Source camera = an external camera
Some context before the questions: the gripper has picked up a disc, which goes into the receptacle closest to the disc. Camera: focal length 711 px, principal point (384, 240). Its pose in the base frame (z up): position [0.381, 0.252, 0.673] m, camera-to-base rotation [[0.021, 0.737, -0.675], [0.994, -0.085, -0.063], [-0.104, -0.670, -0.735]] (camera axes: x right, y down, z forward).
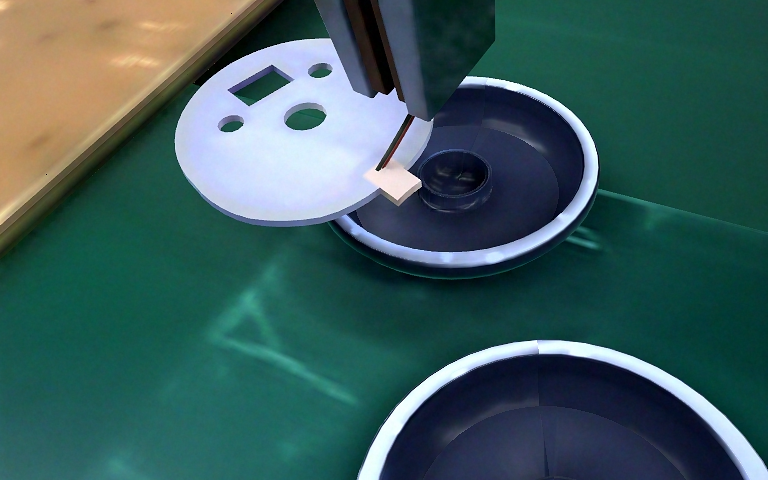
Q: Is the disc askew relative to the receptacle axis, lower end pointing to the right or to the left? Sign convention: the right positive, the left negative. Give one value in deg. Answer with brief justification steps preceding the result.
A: Lower end at (314, 125)
20 mm back along its center line: (295, 41)
If it were straight, that would be at (294, 39)
The difference has a component of 0.8 px to the right
At about 5.42 px/mm, that's 0.8 / 5.42 = 0.1 mm
Its upper end leans asin(0.1 / 20) = 0° that way
=> 0
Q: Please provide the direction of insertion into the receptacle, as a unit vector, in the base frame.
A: [0.00, 0.00, -1.00]
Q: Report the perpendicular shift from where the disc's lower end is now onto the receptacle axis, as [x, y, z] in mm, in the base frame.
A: [-11.2, 28.9, 0.0]
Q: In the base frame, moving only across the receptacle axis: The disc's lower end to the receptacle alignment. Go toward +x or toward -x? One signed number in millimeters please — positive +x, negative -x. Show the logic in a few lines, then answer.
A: Move to the right ≈ 29.5 mm, along [-0.06, 1.00, 0.00]
Move further from the camera ≈ 9.6 mm, along [-1.00, -0.06, 0.00]
x: 29.5 × -0.06 + 9.6 × -1.0 = -11.4 mm
=> -11.4
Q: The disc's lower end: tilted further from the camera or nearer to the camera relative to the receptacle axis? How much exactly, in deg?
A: 1 deg further
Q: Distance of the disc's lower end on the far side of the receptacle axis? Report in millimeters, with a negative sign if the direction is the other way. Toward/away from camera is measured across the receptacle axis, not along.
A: -9.6
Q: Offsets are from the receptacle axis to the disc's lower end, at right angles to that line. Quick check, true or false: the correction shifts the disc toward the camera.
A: False
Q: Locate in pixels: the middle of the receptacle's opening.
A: (453, 158)
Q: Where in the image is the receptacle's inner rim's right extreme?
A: (579, 142)
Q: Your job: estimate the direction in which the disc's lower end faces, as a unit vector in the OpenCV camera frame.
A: [0.09, 0.65, 0.75]
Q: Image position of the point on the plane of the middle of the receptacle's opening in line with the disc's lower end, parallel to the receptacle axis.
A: (331, 202)
